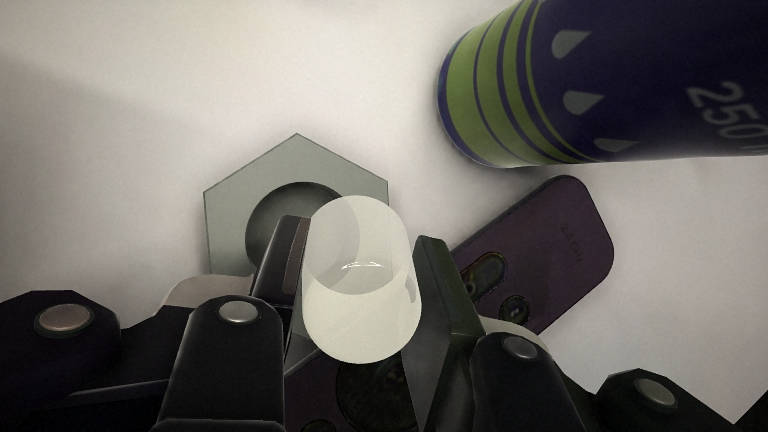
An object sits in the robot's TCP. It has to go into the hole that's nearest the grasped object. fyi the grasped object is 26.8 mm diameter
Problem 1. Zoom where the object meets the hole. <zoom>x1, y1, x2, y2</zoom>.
<zoom>160, 40, 520, 400</zoom>
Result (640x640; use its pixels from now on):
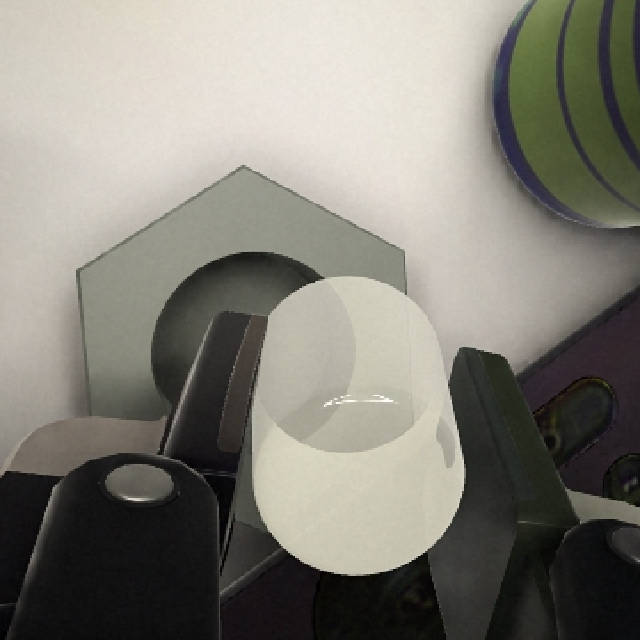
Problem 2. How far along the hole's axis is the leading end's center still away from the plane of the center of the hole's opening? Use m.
Hard to tell from nearly end-on: probably 0.005 to 0.019 m. A side view would help.
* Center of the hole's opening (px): (257, 353)
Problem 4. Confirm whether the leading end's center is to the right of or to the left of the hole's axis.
Right
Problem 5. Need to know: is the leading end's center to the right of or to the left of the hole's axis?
Right
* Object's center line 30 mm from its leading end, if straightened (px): (417, 402)
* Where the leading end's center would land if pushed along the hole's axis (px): (327, 357)
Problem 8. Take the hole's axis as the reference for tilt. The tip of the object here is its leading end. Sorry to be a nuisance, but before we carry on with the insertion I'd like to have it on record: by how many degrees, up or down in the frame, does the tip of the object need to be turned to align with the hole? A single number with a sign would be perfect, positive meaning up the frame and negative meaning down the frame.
-12°
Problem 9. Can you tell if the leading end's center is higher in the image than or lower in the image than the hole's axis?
Lower
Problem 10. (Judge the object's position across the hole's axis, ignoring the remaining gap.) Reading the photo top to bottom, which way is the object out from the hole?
Toward the bottom
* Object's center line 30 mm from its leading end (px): (358, 462)
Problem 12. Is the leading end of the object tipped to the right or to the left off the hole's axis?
Right
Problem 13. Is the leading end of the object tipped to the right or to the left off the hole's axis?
Right
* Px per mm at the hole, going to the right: 6.6
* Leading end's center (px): (347, 367)
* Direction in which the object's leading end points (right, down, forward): [-0.10, -0.28, 0.95]
